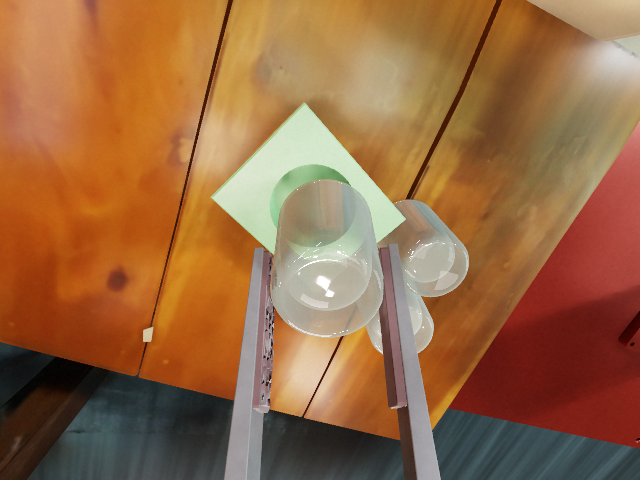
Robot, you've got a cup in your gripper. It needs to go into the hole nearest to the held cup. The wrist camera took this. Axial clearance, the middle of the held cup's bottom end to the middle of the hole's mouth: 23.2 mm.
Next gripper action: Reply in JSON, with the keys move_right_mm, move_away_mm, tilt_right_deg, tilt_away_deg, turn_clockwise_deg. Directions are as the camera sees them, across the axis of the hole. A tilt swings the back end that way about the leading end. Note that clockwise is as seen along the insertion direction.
{"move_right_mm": -5.1, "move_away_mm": -2.7, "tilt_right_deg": 3, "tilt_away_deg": -3, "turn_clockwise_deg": 0}

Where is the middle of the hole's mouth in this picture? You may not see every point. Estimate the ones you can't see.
(313, 207)

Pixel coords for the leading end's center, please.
(325, 224)

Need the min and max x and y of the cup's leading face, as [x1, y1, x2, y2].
[278, 178, 371, 264]

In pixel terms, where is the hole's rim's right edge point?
(356, 201)

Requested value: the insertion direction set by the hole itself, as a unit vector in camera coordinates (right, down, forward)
[-0.05, -0.38, 0.92]

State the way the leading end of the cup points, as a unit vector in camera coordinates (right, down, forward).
[0.00, -0.44, 0.90]

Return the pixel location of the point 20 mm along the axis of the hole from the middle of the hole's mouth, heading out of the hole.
(314, 218)

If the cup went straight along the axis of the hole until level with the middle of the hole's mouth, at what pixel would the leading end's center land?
(322, 210)
